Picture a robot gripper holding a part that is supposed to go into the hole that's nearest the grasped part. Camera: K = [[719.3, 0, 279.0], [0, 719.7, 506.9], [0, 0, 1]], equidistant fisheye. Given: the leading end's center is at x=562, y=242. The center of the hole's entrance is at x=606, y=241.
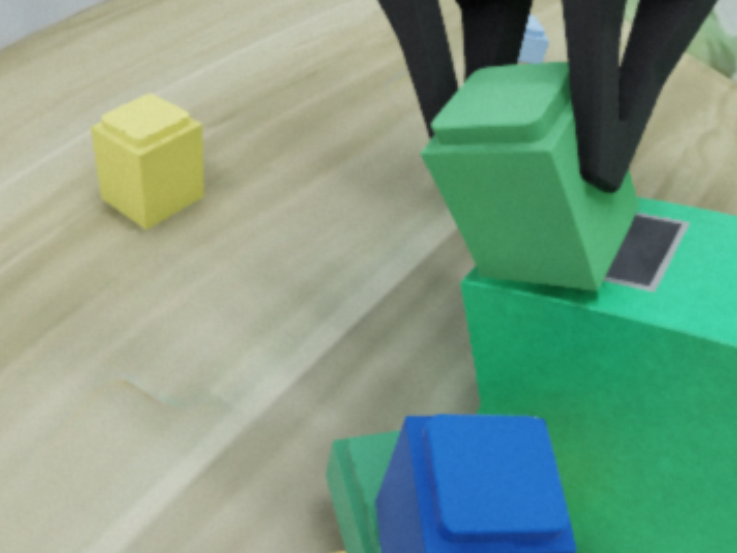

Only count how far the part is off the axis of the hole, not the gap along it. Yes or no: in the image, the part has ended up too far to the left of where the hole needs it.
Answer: Yes
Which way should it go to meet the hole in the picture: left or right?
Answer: Right
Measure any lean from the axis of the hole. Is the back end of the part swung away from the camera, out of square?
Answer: No
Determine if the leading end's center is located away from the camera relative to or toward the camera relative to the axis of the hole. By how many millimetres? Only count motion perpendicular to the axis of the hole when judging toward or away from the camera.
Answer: Toward, 9.0 mm
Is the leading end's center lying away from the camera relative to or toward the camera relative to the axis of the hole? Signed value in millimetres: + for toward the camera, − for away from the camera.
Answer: +9.0
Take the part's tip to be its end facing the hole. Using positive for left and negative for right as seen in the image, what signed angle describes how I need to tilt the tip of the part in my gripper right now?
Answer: 11°
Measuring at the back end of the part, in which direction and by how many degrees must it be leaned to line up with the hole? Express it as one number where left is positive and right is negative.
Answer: -11°
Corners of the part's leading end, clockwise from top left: x=530, y=200, x=640, y=207, x=598, y=293, x=481, y=279
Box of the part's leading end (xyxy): [481, 200, 640, 293]
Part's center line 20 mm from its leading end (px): x=537, y=177
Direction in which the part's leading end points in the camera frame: [0.51, 0.51, 0.69]
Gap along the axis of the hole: 5.0 mm
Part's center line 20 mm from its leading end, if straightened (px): x=554, y=168
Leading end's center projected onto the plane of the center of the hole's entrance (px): x=563, y=259
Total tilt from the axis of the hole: 14°
